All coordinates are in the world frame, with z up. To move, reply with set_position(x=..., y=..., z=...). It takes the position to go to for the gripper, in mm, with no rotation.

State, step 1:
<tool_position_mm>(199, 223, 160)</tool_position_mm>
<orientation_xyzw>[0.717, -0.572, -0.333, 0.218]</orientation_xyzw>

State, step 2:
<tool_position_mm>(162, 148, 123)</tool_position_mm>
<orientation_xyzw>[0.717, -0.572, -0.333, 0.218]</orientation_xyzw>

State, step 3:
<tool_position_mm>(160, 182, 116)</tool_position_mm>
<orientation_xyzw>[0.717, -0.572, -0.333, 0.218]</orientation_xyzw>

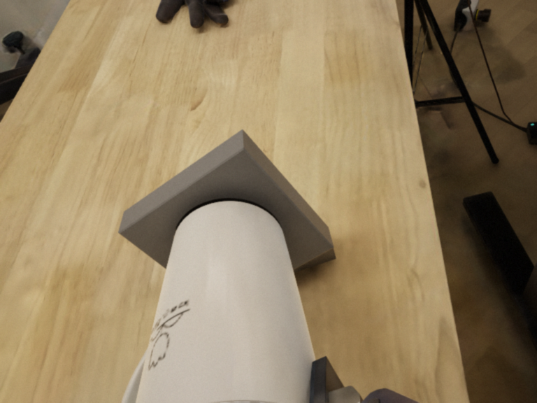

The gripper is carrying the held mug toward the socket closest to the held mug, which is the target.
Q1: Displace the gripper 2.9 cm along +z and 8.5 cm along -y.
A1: set_position(x=160, y=97, z=145)
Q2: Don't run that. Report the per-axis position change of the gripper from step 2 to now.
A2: (-2, 34, -7)
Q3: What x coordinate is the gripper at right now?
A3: 160 mm
